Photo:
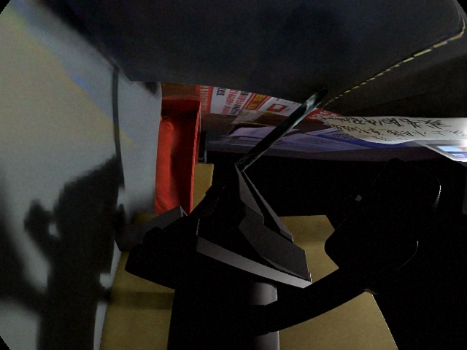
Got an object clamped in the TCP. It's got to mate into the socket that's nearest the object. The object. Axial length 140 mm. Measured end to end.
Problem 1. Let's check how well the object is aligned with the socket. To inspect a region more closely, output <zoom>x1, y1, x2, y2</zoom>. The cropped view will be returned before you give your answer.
<zoom>130, 160, 230, 260</zoom>
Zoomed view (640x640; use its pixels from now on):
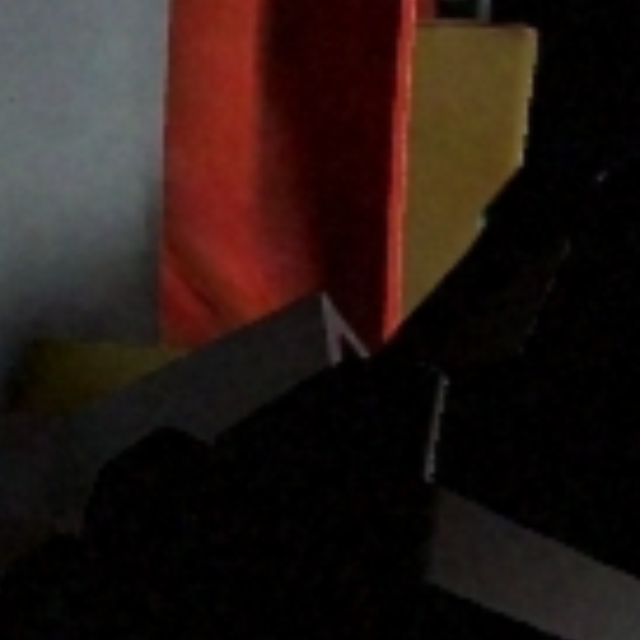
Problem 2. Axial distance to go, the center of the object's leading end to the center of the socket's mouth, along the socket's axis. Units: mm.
26 mm
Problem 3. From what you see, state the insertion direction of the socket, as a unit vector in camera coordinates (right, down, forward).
[-0.89, 0.45, -0.07]
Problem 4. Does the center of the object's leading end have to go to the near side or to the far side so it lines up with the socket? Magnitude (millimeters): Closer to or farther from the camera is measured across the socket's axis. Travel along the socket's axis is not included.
Unclear from this view: probably between 13 mm to the near side and 1 mm to the near side. A closer look or another angle would help.
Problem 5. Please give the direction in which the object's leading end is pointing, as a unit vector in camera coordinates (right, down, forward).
[-0.71, 0.62, 0.32]
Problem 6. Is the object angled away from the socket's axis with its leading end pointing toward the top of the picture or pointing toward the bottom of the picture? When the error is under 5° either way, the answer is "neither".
Down
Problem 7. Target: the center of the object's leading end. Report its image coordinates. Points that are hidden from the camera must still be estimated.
(493, 230)
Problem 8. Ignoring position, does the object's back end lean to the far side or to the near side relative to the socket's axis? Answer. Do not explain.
Near side
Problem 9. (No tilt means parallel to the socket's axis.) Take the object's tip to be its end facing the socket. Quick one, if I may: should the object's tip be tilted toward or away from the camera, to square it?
Toward
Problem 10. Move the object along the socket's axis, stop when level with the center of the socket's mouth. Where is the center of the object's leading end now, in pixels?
(340, 306)
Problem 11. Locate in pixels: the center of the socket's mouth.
(356, 367)
